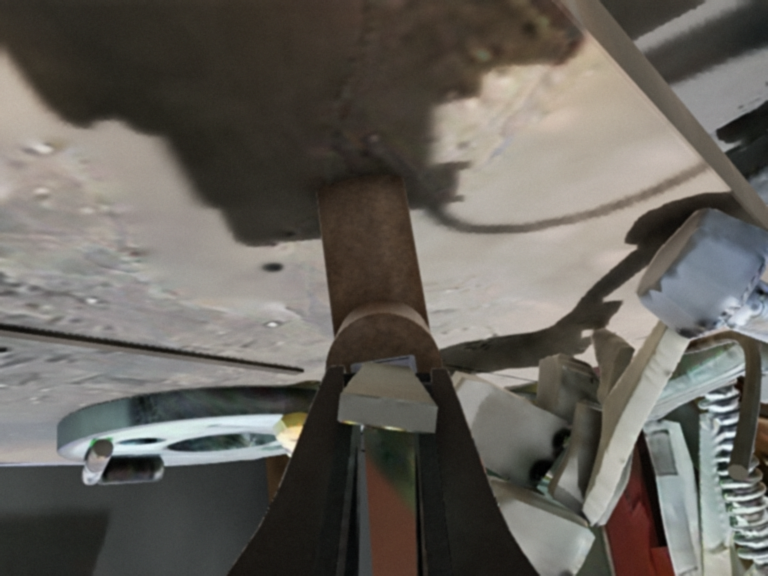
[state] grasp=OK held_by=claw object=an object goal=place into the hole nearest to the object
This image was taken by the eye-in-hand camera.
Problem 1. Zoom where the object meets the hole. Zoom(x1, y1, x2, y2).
zoom(330, 330, 470, 470)
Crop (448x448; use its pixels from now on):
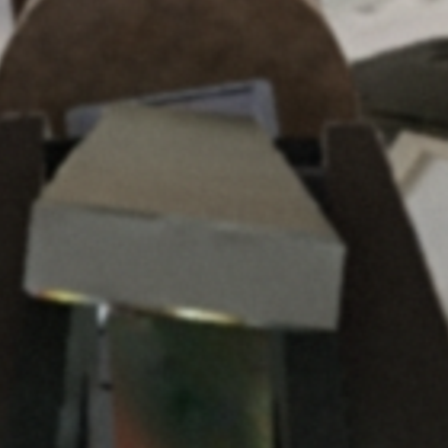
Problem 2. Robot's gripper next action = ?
Tilt the object's back end 6 degrees down in the image, pivoting on its leading end. Turn it 15 degrees counterclockwise, as seen from its back end. Then guide it straight in.
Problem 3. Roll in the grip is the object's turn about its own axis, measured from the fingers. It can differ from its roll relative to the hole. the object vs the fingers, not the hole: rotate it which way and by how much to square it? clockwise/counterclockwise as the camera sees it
counterclockwise, 6°
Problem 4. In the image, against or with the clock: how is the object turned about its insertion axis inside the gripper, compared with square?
with the clock
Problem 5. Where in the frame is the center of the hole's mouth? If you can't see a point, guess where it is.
(173, 134)
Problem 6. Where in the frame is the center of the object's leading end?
(180, 139)
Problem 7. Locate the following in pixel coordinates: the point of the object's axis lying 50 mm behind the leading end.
(180, 260)
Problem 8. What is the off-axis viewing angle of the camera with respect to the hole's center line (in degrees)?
11 degrees
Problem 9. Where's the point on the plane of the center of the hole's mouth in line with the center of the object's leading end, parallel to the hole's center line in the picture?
(180, 130)
